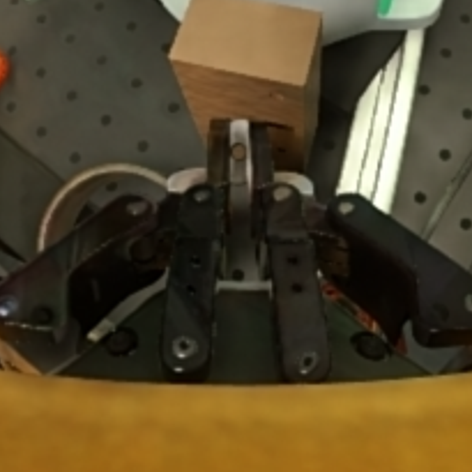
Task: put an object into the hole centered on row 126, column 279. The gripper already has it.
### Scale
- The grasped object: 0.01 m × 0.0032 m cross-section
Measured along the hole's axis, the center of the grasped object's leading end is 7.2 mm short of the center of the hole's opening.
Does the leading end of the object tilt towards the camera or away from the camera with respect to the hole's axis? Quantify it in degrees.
Towards, 16 degrees
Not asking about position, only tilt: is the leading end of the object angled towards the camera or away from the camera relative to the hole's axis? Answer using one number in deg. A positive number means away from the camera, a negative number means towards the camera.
-16
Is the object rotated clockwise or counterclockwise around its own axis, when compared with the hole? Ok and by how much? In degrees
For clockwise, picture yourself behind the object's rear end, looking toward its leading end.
Hard to tell from this view: somewhere between 35 degrees clockwise and 4 degrees counterclockwise. A closer look or another angle would help.
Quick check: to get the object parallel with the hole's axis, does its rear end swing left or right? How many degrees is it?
Left, 14 degrees
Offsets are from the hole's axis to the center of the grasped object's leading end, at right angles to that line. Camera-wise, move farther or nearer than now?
Farther
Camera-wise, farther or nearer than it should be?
Nearer
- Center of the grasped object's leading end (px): (240, 119)
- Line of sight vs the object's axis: 84 degrees
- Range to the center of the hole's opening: 23.9 cm
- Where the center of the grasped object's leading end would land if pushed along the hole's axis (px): (245, 101)
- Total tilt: 21 degrees
